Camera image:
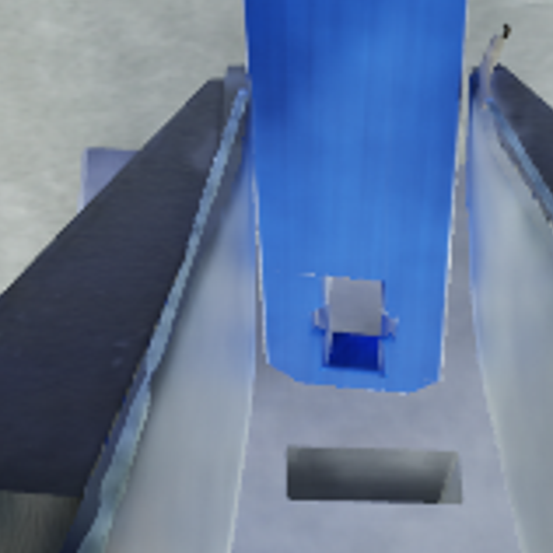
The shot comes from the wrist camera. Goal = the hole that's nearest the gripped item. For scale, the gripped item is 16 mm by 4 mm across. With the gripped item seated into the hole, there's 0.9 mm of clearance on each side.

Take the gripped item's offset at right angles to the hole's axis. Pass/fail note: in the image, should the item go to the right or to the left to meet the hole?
To the right
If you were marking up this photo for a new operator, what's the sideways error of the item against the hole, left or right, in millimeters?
Left, 4.2 mm
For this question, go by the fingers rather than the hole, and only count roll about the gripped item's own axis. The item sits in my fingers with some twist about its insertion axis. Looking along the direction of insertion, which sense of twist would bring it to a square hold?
Counterclockwise
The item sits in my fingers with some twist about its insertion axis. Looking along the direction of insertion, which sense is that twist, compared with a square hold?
Clockwise
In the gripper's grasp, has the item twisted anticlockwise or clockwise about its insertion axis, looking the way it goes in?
Clockwise
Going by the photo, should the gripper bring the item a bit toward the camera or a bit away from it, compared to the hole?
A bit away from the camera, 1.1 mm.
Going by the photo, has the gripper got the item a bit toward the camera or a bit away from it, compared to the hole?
A bit toward the camera, 1.1 mm.
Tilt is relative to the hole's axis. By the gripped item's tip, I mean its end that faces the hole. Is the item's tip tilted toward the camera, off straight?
No.
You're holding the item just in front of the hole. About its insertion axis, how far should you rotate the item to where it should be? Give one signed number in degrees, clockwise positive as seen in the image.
-9°
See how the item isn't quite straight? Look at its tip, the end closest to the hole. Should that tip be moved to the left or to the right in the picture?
Left
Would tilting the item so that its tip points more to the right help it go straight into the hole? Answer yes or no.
no
